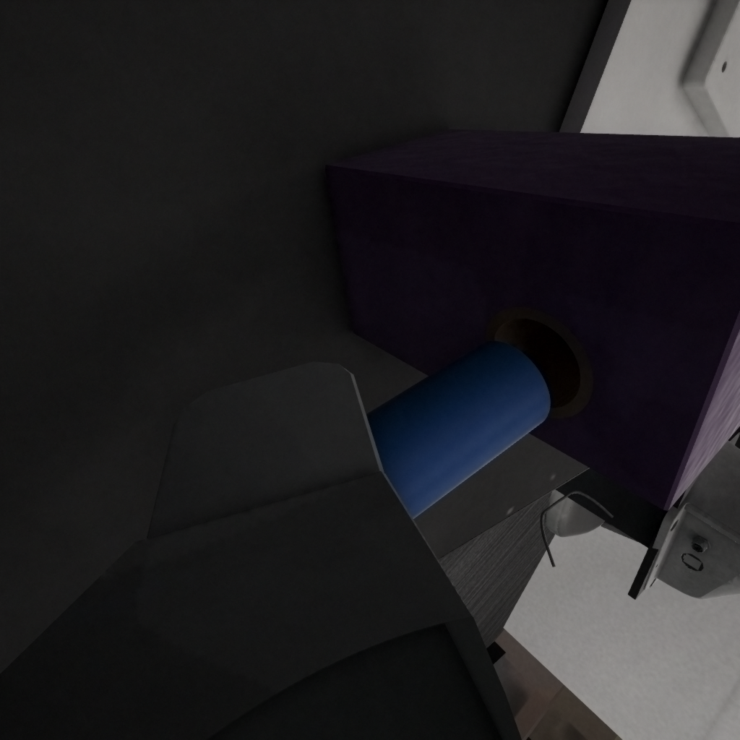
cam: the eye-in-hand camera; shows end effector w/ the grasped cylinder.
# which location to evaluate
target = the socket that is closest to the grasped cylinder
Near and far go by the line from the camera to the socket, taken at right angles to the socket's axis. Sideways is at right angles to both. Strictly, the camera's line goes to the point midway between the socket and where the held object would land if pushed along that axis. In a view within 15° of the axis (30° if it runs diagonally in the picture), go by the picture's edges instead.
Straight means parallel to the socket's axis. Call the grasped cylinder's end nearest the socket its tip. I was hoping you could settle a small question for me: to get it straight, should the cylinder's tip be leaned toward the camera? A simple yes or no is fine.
No

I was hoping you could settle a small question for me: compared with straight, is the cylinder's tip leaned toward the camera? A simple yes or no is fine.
Yes

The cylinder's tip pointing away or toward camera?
toward

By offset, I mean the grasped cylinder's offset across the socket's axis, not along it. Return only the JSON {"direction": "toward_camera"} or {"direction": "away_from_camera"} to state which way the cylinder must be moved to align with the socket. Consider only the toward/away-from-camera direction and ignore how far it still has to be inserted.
{"direction": "away_from_camera"}
